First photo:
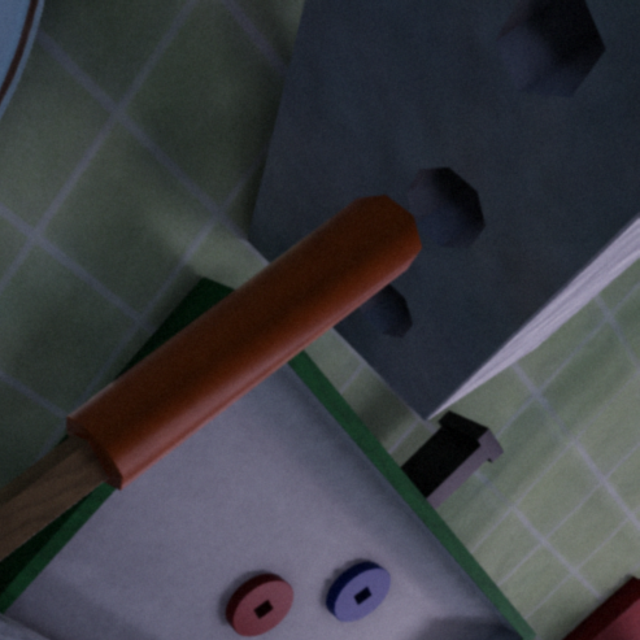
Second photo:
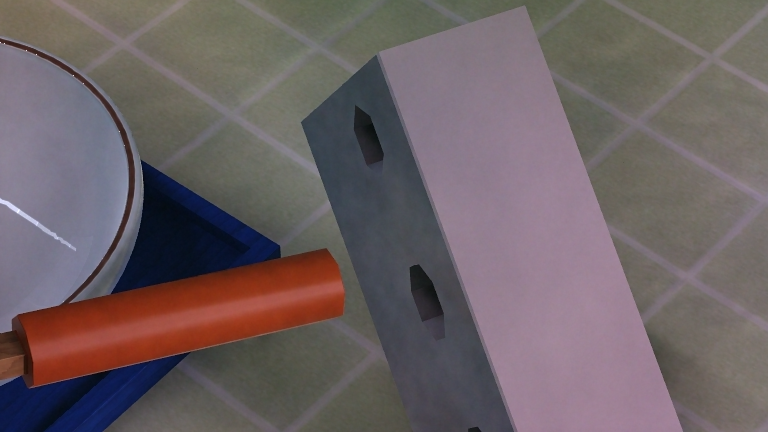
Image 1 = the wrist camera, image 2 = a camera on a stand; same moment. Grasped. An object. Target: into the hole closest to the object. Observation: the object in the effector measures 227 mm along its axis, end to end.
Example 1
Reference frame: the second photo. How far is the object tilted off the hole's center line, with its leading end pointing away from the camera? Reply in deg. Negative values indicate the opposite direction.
5.0
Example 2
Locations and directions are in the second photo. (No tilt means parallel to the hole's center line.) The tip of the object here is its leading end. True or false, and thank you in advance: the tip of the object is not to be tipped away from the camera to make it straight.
True
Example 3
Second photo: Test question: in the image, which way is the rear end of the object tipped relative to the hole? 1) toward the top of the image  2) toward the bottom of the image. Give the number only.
1
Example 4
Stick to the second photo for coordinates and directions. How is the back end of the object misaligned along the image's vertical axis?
Tilted up
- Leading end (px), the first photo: (383, 233)
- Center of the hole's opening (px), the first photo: (444, 208)
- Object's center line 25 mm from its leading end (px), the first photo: (288, 305)
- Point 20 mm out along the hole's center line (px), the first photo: (365, 262)
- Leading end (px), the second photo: (331, 283)
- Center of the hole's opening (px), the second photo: (427, 302)
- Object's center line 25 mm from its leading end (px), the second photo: (230, 305)
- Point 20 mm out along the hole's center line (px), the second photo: (349, 330)
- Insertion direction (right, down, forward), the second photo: [0.91, -0.31, 0.29]
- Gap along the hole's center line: 20.6 mm
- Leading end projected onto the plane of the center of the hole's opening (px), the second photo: (411, 255)
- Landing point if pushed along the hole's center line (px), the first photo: (470, 173)
